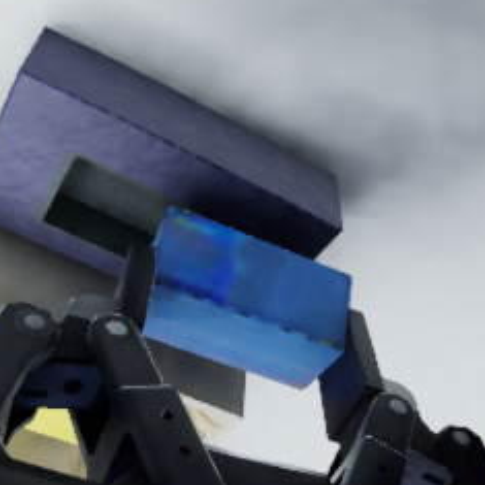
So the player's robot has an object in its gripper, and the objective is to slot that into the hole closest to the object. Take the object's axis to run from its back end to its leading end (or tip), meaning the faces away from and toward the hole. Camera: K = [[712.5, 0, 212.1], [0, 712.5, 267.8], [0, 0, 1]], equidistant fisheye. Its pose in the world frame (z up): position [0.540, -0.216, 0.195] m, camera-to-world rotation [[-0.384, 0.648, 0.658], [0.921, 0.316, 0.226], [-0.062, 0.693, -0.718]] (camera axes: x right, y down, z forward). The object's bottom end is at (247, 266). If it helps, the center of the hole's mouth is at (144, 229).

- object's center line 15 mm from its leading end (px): (239, 305)
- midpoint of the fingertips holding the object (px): (239, 291)
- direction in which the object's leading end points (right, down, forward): [0.19, -0.78, 0.60]
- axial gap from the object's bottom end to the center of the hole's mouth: 8 mm
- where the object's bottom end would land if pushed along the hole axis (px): (248, 248)
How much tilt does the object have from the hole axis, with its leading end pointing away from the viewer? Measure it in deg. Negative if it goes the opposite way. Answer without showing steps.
-9
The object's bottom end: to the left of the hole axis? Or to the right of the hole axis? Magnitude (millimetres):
right, 33 mm
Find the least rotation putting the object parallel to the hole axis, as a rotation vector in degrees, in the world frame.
[-4, -11, 0]
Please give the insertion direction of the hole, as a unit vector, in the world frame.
[0.00, 0.00, -1.00]
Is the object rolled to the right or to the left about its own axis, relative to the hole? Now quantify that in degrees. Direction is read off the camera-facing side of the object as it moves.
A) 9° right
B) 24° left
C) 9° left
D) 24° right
C
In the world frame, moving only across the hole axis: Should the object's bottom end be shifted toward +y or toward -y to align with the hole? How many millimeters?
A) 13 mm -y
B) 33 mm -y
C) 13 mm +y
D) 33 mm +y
B
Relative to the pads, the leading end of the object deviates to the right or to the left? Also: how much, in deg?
right, 3°
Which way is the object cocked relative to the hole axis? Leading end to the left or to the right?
right
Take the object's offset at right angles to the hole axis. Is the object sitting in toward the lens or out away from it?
out
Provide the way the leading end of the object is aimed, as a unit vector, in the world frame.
[-0.18, 0.06, -0.98]
